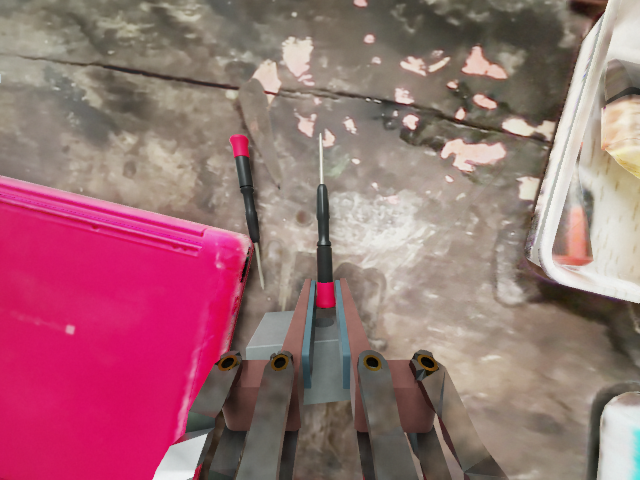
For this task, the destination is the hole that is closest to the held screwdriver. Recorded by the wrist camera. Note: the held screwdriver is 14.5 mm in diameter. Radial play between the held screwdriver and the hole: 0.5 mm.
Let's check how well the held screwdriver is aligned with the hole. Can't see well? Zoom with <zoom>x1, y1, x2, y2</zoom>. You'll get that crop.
<zoom>270, 210, 400, 340</zoom>
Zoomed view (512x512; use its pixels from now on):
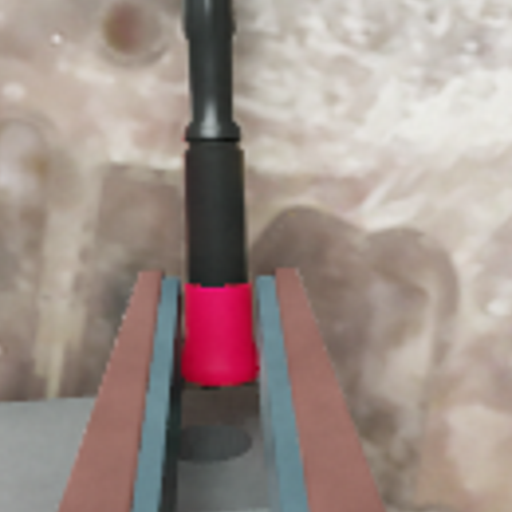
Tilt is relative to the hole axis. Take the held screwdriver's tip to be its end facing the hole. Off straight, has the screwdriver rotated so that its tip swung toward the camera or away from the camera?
Toward the camera
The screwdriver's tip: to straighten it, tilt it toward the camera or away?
Away, by 4°.
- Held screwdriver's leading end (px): [220, 374]
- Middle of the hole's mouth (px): [207, 442]
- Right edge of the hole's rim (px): [252, 440]
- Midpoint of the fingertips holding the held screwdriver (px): [219, 329]
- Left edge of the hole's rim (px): [163, 444]
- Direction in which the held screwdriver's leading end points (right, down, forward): [0.03, 1.00, -0.07]
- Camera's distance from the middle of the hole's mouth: 14.0 cm
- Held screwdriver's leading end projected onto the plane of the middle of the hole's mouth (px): [223, 441]
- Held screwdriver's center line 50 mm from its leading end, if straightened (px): [208, 88]
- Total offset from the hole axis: 2.8 mm
